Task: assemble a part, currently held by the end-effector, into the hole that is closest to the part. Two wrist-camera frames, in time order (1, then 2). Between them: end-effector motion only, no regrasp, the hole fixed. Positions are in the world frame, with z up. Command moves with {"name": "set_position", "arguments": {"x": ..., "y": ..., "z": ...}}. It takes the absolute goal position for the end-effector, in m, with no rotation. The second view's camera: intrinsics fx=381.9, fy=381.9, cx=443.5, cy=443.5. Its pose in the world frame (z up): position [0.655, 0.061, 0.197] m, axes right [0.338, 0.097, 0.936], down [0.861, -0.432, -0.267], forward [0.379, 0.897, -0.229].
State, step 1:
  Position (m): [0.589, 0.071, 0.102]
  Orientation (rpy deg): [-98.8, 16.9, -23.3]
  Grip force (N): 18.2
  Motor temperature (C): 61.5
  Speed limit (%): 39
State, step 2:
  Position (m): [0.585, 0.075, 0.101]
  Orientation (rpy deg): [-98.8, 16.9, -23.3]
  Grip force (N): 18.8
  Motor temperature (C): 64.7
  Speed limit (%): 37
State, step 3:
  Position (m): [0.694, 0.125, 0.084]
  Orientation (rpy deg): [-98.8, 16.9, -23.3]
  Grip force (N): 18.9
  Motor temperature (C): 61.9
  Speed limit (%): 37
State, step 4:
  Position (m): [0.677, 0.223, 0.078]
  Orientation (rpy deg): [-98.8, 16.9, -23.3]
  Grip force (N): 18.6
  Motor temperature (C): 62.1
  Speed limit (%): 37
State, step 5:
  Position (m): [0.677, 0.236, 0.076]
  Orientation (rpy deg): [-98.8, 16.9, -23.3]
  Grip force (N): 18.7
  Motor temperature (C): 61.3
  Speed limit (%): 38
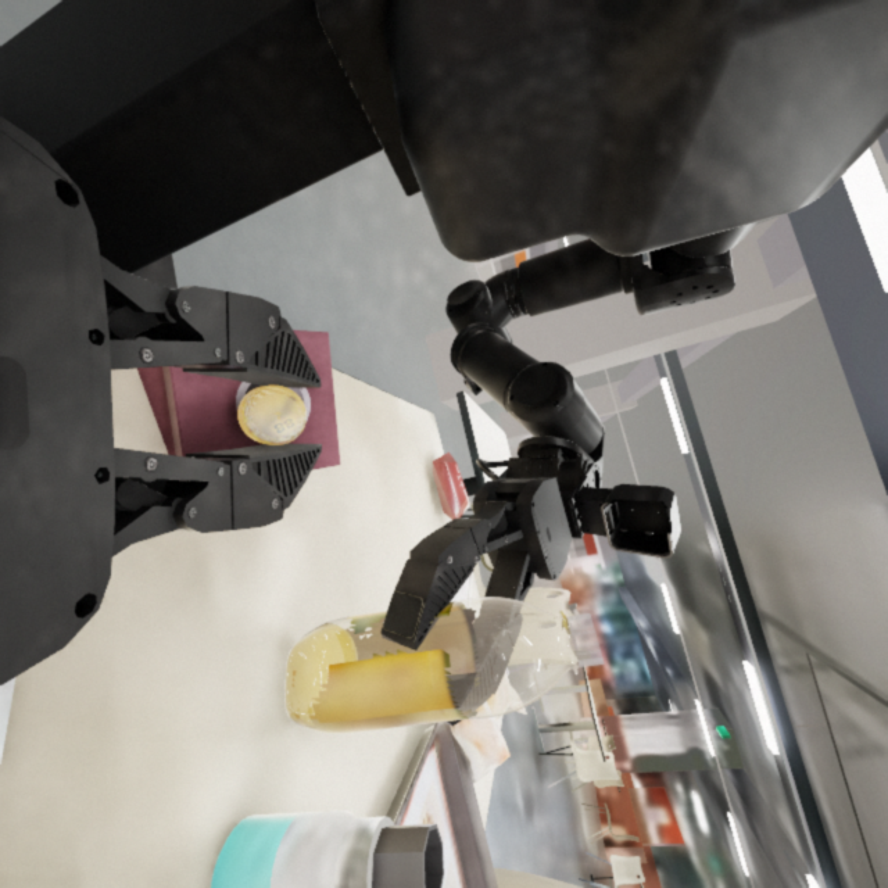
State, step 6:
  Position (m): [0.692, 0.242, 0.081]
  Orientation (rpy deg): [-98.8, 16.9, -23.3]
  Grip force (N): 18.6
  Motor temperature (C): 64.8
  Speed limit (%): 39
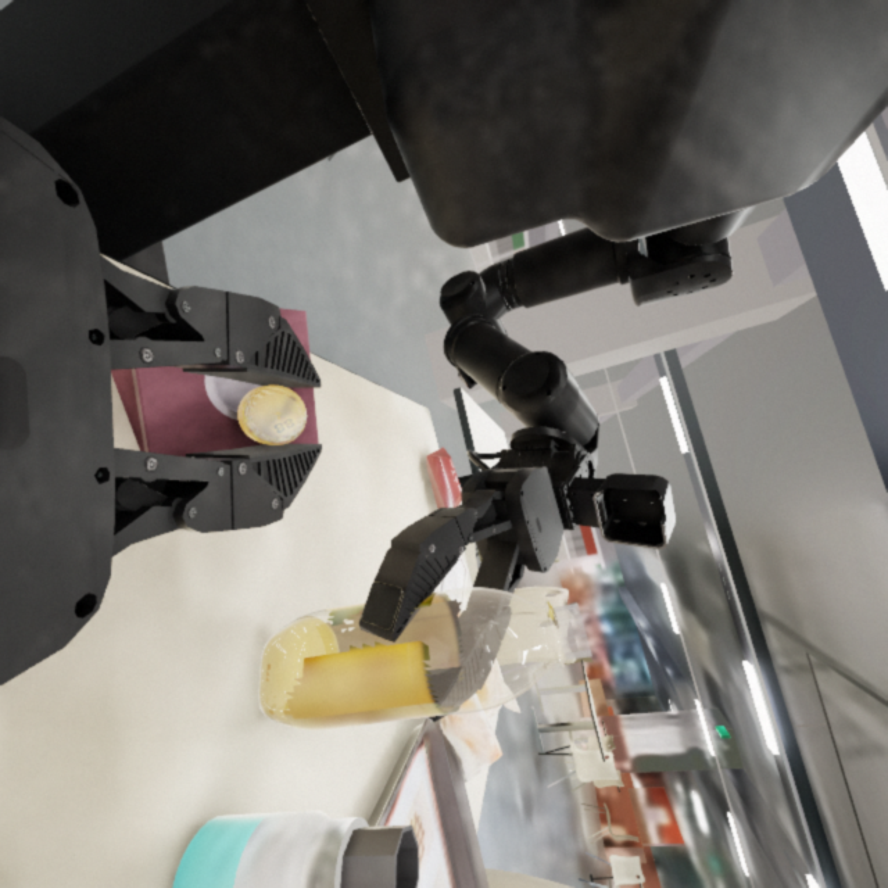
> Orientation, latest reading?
[-98.8, 16.9, -23.3]
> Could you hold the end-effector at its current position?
{"name": "set_position", "arguments": {"x": 0.692, "y": 0.242, "z": 0.081}}
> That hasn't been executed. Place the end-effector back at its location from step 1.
{"name": "set_position", "arguments": {"x": 0.589, "y": 0.071, "z": 0.102}}
